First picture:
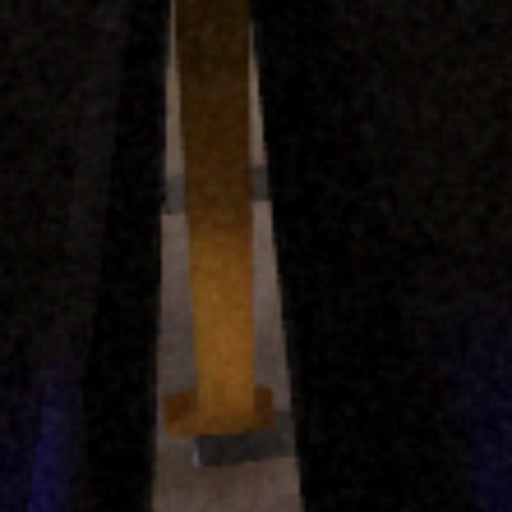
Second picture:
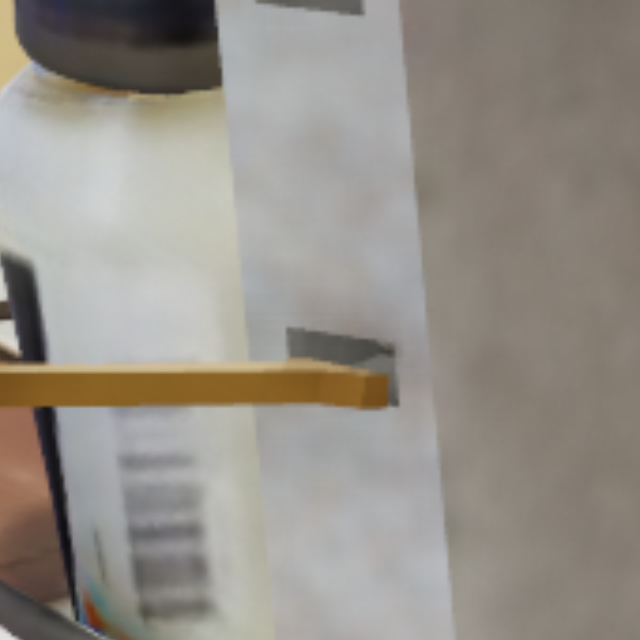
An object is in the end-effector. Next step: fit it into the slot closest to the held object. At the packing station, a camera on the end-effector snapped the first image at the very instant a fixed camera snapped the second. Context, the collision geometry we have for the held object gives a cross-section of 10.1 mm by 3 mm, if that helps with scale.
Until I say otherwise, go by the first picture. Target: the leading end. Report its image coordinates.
(220, 420)
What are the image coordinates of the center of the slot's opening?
(263, 436)
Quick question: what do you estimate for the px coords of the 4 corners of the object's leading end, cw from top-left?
(164, 411), (273, 401), (277, 429), (166, 438)
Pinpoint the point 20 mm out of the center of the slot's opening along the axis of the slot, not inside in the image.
(240, 305)
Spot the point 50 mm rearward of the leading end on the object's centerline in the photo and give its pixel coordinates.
(207, 157)
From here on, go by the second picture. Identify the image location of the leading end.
(349, 383)
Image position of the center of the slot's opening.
(342, 366)
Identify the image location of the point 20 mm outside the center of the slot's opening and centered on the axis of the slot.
(189, 426)
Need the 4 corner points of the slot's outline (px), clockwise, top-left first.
(284, 326), (394, 343), (400, 407), (290, 389)
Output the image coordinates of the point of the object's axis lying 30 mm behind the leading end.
(99, 386)
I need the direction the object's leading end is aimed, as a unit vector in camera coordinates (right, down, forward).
[0.76, 0.00, 0.65]
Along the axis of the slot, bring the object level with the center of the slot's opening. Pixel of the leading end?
(372, 374)
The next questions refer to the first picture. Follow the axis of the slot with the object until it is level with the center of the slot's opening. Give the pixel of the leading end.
(224, 439)
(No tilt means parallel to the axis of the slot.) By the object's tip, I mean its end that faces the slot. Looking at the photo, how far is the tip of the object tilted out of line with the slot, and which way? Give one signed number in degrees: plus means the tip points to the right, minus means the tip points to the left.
-3°
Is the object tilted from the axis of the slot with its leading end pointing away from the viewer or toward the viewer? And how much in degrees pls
Away, 14°
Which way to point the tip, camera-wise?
Toward the camera.
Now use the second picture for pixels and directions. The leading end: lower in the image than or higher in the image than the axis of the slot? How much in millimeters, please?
Lower, 1.6 mm
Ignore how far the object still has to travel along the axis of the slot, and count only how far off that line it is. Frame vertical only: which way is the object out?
Toward the bottom
